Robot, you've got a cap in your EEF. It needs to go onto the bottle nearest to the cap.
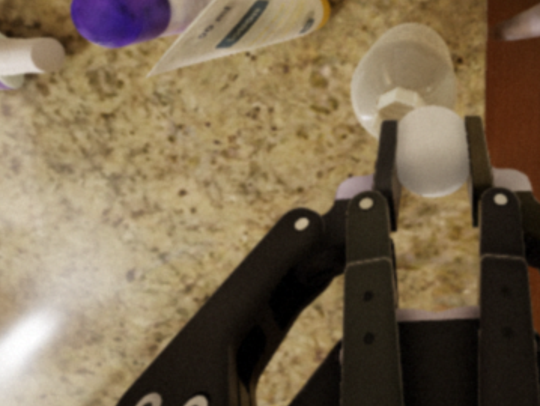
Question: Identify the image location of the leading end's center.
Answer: (432, 134)

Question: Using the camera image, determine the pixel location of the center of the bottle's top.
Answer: (398, 124)

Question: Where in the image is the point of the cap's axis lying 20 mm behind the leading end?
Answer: (432, 169)

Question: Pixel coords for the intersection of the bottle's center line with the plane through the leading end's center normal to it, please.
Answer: (396, 129)

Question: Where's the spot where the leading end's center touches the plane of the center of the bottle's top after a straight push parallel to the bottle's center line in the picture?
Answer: (431, 129)

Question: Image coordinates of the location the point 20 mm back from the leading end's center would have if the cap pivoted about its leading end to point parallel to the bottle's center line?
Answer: (432, 154)

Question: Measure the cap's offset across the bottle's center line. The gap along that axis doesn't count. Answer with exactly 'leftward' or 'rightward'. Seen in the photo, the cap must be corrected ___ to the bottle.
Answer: leftward

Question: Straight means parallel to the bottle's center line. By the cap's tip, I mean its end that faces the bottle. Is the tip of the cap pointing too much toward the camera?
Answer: Yes

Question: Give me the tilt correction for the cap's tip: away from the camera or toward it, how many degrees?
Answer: Away from the camera, 17°

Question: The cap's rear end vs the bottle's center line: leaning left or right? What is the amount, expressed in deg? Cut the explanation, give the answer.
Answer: Right, 2 degrees

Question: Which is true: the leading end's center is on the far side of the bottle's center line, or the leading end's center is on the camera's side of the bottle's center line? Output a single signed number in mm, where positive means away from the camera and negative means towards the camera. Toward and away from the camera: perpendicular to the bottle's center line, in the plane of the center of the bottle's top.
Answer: +0.9

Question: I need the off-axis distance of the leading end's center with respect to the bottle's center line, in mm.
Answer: 14.3 mm
